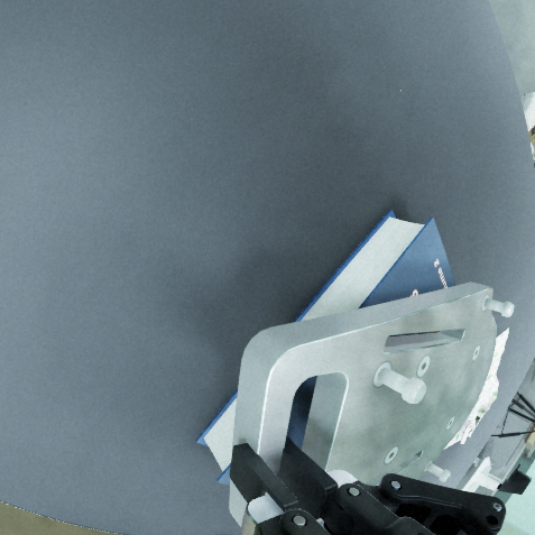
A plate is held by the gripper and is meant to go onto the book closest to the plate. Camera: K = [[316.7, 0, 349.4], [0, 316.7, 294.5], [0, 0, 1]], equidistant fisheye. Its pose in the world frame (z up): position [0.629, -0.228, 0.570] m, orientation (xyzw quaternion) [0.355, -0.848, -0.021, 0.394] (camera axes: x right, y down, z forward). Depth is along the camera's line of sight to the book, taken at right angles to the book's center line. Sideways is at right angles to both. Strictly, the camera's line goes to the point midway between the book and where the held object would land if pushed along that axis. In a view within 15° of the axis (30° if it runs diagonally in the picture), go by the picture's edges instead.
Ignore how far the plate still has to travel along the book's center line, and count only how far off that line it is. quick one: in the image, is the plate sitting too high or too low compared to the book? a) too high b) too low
a
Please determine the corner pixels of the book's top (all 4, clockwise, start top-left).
(433, 217), (471, 338), (346, 505), (217, 482)
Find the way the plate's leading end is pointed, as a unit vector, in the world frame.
[0.00, 0.08, -1.00]
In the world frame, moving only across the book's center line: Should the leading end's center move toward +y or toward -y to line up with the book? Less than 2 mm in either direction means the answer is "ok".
+y
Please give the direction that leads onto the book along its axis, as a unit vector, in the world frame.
[0.00, 0.00, -1.00]
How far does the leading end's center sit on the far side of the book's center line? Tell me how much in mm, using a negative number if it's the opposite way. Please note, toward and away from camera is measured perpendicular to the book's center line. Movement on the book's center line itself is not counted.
-17.1
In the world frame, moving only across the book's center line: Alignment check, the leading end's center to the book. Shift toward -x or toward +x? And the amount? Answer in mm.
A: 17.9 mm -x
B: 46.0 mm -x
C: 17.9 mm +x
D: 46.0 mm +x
A
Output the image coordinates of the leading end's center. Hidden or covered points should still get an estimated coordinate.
(405, 395)
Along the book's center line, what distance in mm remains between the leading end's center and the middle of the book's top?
24.6 mm
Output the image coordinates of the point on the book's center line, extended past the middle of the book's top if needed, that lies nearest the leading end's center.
(405, 410)
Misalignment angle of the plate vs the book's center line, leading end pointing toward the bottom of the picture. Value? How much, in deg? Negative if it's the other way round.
4
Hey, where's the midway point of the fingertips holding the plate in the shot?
(257, 456)
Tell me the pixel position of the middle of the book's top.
(384, 395)
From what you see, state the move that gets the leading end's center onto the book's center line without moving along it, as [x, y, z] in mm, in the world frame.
[-17.9, 7.9, 0.0]
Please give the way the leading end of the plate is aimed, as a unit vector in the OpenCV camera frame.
[-0.70, -0.26, 0.67]
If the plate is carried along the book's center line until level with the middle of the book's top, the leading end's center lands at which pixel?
(382, 380)
